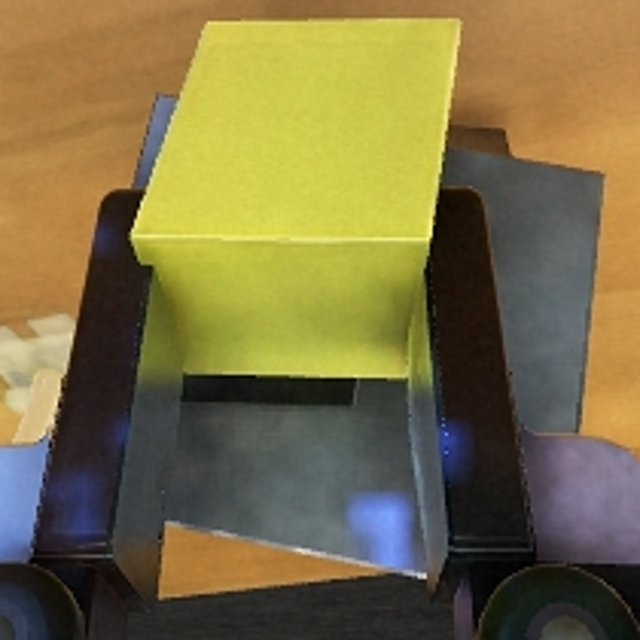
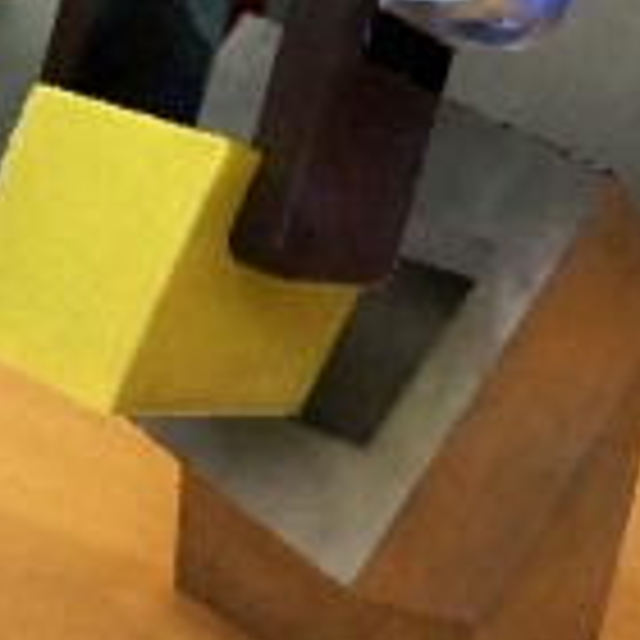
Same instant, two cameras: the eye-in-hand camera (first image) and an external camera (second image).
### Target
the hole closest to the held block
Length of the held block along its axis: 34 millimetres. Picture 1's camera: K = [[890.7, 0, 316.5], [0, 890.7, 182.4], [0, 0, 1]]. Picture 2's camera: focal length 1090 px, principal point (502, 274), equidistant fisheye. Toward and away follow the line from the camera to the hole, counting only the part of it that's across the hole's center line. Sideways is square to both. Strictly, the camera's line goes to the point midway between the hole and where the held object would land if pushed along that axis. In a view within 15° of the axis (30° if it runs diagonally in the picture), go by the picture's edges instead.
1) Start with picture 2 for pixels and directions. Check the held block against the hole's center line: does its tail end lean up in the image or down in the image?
Down
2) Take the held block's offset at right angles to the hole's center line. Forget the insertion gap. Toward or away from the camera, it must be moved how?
Toward the camera
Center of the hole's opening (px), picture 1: (267, 293)
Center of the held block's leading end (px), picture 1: (316, 277)
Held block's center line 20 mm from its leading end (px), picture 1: (311, 193)
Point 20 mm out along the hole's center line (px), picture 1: (258, 260)
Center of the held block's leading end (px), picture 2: (259, 281)
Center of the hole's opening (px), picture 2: (332, 312)
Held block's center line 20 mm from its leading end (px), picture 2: (154, 261)
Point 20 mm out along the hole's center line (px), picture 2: (252, 249)
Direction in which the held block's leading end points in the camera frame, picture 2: [0.37, 0.11, 0.92]
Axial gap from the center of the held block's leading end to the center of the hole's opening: 7.4 mm
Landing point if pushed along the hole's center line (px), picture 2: (287, 302)
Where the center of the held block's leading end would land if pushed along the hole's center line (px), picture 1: (316, 288)
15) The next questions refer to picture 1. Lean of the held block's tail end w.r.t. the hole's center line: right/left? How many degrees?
1° left
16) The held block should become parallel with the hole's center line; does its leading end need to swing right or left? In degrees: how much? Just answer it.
1° left
